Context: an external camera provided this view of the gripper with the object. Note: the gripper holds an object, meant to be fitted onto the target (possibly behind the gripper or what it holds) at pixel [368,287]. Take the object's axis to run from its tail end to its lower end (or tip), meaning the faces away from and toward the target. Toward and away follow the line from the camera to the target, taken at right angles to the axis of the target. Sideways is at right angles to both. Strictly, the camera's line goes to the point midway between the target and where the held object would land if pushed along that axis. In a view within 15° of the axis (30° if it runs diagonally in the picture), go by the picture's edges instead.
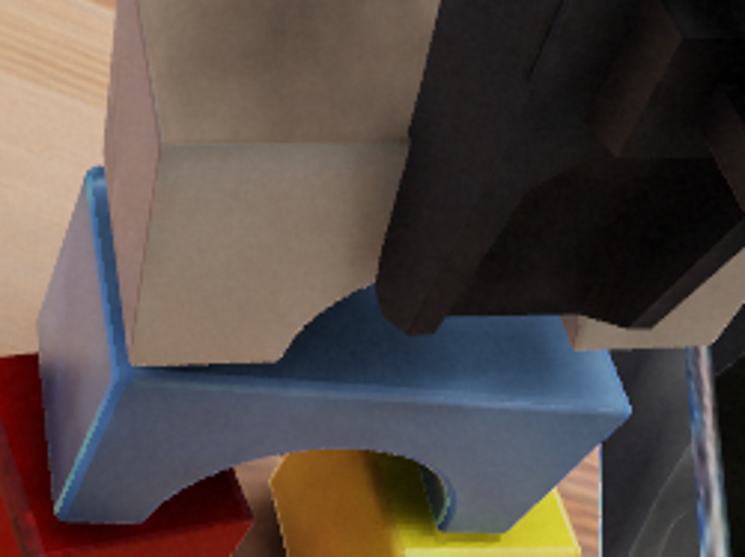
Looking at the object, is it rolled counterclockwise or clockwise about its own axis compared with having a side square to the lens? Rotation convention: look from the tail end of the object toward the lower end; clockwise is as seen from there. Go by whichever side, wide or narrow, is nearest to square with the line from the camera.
Counterclockwise
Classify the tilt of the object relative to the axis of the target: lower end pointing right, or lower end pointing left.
Right
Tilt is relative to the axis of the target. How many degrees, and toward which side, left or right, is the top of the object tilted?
9.0 degrees, left
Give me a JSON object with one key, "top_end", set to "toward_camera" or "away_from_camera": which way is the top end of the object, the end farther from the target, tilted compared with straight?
{"top_end": "toward_camera"}
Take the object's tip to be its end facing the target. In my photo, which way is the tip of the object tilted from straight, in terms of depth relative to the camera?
Away from the camera
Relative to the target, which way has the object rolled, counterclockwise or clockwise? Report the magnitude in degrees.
Clockwise, 0.7°
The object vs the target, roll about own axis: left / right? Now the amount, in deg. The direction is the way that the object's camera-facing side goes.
Left, 0.7°
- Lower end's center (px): [400, 248]
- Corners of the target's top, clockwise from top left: [90, 160], [561, 219], [640, 411], [118, 375]
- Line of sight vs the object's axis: 44.8°
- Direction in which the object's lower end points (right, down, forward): [-0.11, 0.59, 0.80]
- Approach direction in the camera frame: [-0.30, 0.58, 0.76]
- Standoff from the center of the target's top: 7 mm
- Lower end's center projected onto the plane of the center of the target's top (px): [373, 288]
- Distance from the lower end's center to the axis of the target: 1 mm
